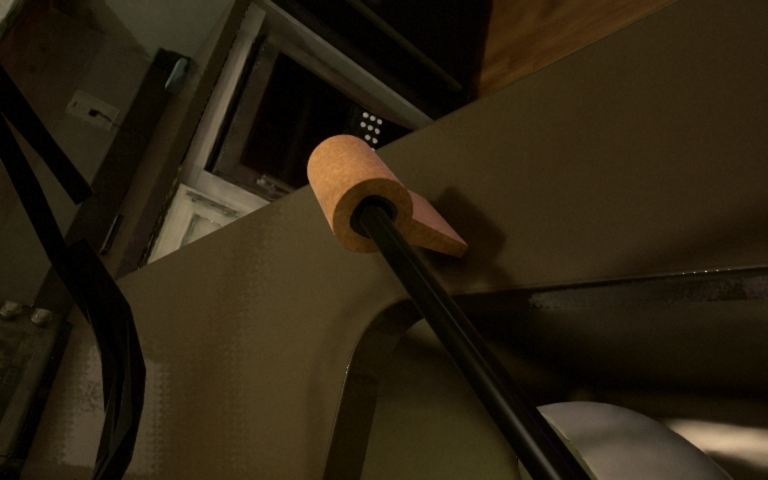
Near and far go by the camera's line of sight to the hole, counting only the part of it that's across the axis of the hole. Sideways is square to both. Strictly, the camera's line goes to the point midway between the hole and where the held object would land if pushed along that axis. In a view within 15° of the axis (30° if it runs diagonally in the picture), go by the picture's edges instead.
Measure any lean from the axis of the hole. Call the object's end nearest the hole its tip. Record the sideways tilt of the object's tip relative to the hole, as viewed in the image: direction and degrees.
Left, 2°
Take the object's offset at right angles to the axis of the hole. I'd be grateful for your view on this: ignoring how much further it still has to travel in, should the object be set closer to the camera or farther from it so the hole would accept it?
farther
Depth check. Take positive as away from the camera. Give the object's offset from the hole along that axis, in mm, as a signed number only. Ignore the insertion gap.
-4
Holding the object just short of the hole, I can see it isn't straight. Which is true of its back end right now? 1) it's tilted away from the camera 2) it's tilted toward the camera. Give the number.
1
